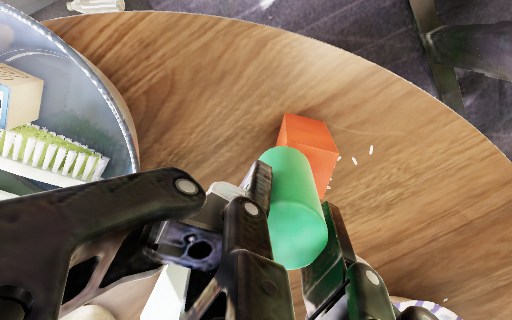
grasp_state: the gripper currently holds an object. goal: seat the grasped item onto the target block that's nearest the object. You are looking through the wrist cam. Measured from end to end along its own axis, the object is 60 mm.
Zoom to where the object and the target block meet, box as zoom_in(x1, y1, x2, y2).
zoom_in(180, 80, 360, 260)
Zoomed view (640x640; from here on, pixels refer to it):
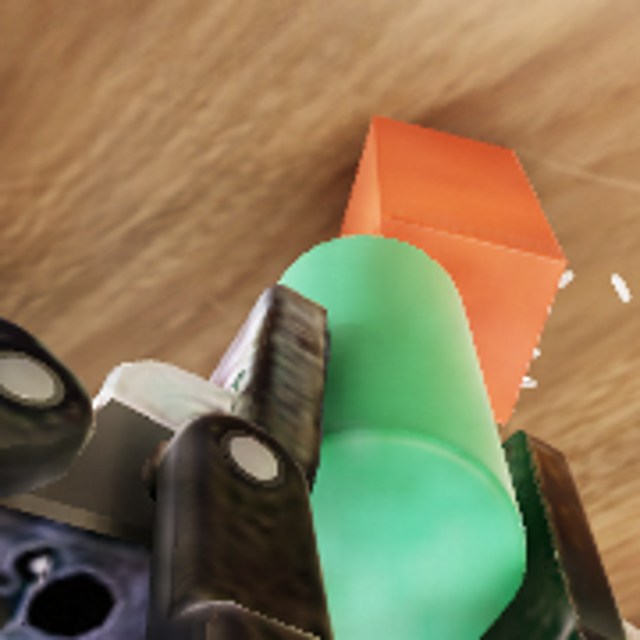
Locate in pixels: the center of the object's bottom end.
(366, 324)
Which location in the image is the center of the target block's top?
(446, 323)
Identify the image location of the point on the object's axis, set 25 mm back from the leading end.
(368, 403)
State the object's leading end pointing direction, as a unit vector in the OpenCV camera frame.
[0.07, -0.37, 0.93]
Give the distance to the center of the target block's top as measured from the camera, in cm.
17.2 cm
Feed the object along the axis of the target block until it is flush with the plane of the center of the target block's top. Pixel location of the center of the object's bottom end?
(365, 311)
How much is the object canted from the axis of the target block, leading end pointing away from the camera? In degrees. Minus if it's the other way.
+1
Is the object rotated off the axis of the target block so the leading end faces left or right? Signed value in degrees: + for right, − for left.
0
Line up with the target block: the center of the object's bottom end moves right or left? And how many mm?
12 mm right
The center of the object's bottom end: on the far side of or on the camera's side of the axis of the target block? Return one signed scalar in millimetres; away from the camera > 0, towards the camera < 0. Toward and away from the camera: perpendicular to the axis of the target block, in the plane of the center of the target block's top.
-3
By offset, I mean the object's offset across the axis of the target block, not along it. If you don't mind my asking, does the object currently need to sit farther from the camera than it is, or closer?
farther
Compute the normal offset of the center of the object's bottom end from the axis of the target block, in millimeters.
12
